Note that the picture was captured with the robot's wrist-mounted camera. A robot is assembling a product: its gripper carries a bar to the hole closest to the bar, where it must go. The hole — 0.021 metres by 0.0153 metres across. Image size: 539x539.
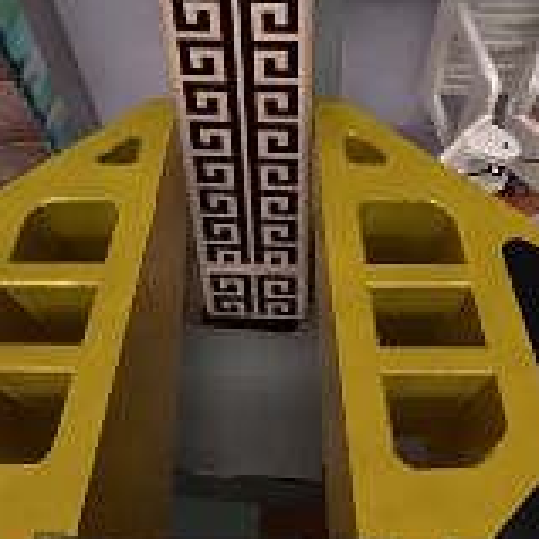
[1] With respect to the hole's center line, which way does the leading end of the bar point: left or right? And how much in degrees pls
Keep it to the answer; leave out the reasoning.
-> 1° left
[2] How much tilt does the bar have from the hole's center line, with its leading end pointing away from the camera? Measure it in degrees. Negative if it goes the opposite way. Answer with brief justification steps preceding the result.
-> Leading end at (257, 290)
50 mm back along its center line: (245, 99)
If it were straight, that would be at (244, 163)
The difference has a component of 68.5 px away from the camera
At about 6.41 px/mm, that's 68.5 / 6.41 = 10.7 mm
Its tail end leans asin(10.7 / 50) = 12° that way, so its leading end points toward the camera
Answer: -12
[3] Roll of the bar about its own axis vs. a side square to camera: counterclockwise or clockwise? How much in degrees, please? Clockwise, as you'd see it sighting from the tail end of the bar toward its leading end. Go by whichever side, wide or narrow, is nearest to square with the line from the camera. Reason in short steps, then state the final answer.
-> Across its leading end, its midline runs from (209, 288) to (305, 292)
Square to the camera, that would run from (209, 293) to (305, 287)
So it's rolled about 7° clockwise
Answer: 7° clockwise
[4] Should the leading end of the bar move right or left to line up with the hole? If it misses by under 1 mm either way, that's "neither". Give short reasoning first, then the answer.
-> Leading end at (257, 290), hole at (246, 289)
Gap along the axis ≈ 3.2 mm
Pushed straight in, it lands at (258, 296)
Its miss has a component of 11.2 px right
Scale that way ≈ 5.32 px/mm
Offset = 11.2 / 5.32 = 2.1 mm
Answer: Left
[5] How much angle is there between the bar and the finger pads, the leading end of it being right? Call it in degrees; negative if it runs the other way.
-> 0
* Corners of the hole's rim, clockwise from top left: (195, 248), (304, 255), (299, 333), (185, 325)
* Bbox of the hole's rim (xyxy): [185, 248, 304, 333]
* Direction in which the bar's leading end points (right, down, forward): [0.02, 0.66, 0.75]
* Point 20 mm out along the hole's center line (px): (240, 249)
